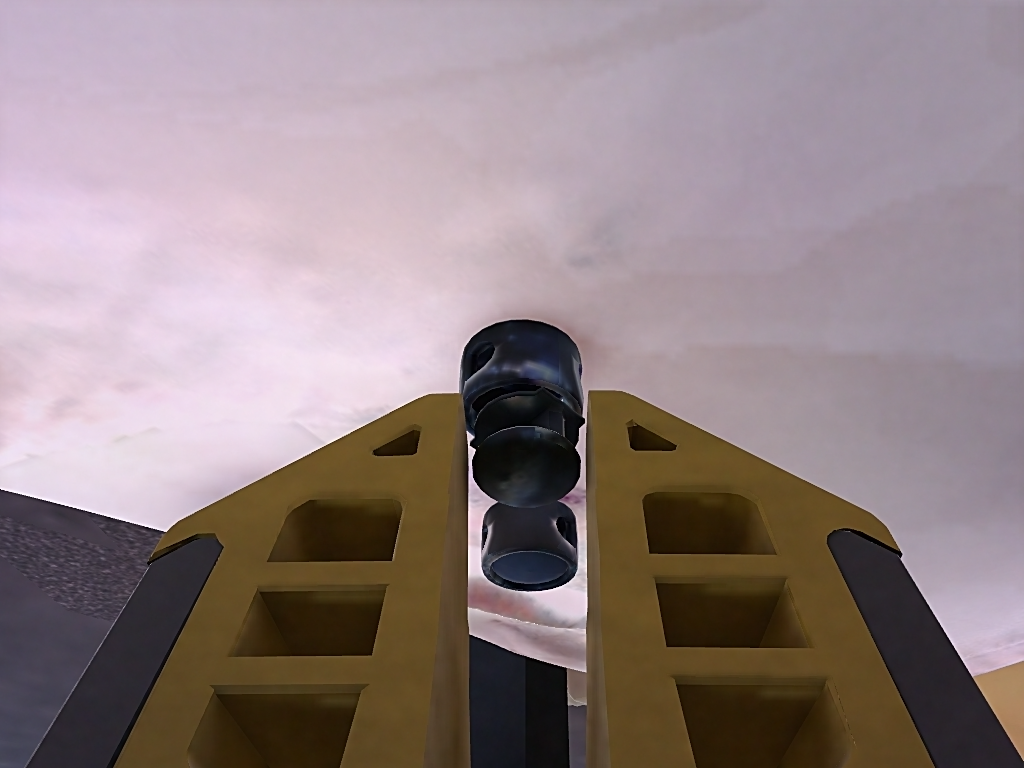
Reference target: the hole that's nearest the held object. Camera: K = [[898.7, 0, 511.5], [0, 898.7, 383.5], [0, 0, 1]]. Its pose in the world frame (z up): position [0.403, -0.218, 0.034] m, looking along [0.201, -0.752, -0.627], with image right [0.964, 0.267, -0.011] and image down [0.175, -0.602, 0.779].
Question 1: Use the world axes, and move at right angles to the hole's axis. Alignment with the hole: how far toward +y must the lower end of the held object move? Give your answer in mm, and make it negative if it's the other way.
-2.4
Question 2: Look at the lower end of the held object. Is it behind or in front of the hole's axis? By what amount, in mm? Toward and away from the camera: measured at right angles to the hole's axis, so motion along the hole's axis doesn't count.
2.3 mm in front
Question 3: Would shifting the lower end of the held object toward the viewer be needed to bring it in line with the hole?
no
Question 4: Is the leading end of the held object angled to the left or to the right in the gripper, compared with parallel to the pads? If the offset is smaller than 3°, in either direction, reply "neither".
neither
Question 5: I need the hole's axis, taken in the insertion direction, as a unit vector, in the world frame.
[0.00, 0.00, -1.00]
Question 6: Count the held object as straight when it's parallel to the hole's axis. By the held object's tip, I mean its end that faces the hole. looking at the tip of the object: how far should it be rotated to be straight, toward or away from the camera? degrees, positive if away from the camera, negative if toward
-9.8°
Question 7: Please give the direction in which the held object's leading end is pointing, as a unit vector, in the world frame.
[0.05, -0.16, -0.99]
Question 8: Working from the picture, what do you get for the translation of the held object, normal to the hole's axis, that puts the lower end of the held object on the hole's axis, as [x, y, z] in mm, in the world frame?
[-0.1, -2.4, 0.0]
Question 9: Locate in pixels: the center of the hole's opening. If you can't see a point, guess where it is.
(520, 417)
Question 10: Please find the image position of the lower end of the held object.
(526, 428)
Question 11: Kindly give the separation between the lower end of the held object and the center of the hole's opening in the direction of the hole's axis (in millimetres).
3.5
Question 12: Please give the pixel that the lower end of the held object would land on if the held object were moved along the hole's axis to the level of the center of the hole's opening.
(526, 406)
